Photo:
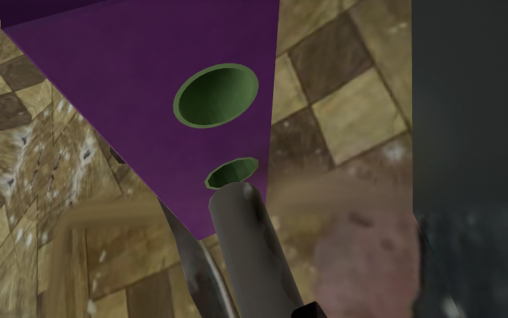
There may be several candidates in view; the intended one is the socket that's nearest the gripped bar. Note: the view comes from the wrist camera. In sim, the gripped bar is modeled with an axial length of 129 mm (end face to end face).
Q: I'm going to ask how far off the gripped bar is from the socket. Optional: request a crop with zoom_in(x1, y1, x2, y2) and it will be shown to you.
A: zoom_in(100, 58, 360, 318)
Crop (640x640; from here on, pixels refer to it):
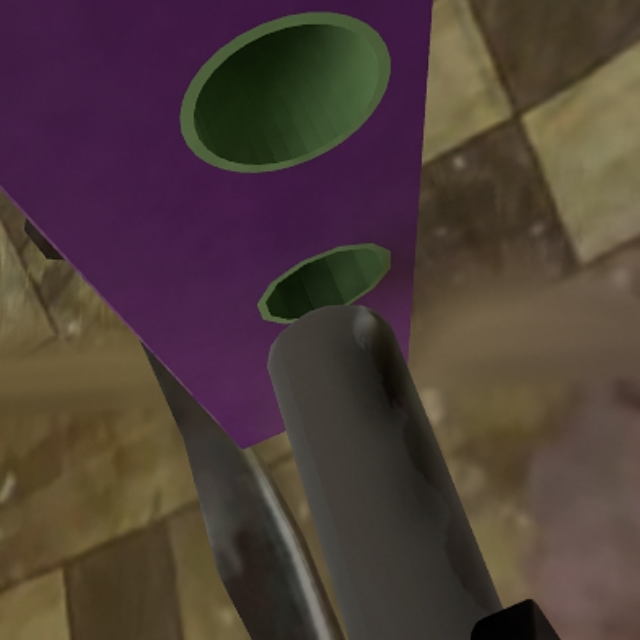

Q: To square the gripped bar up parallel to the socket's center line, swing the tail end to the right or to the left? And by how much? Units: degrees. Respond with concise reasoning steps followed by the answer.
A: Leading end at (319,316)
30 mm back along its center line: (385,509)
If it were straight, that would be at (399,503)
The difference has a component of 14.5 px to the left
At about 7.38 px/mm, that's 14.5 / 7.38 = 2.0 mm
Its tail end leans asin(2.0 / 30) = 4° that way, so its leading end points to the right
Answer: 4 deg right

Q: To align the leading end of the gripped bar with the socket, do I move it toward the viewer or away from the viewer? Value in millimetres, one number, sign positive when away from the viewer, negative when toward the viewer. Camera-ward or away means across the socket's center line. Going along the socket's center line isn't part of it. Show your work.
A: Leading end at (319,316), socket at (326,285)
Gap along the axis ≈ 5.3 mm
Pushed straight in, it lands at (306,287)
Its miss has a component of 6.6 px toward the viewer
Scale that way ≈ 2.56 px/mm
Offset = 6.6 / 2.56 = 2.6 mm
Answer: 2.6

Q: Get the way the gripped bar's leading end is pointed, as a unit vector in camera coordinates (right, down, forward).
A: [-0.34, -0.83, 0.43]

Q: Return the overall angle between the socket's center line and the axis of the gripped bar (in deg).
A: 4

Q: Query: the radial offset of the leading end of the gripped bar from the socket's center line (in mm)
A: 3.9
